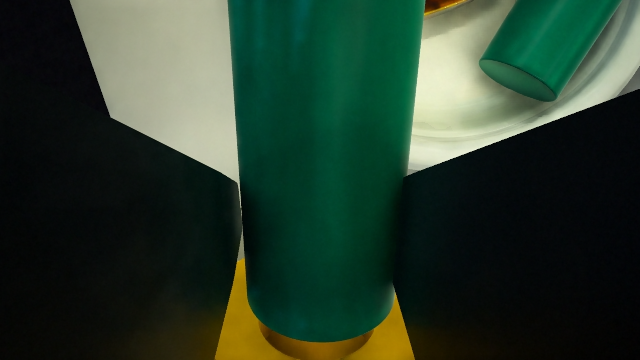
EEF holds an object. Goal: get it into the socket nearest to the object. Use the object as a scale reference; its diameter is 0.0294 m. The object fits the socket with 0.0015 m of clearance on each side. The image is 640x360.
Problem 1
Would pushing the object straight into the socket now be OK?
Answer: Not yet. Swing the object's rear end 3 deg closer to the camera, pivoting on its leading end. Move the object 20.9 mm farther from the camera. Then slide it straight in.
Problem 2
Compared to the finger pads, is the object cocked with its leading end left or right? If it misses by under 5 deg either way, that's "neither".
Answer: neither
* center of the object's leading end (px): (320, 289)
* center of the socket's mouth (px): (317, 312)
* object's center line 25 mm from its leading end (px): (322, 175)
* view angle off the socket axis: 46 deg
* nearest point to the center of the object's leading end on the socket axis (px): (318, 231)
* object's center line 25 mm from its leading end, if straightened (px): (324, 178)
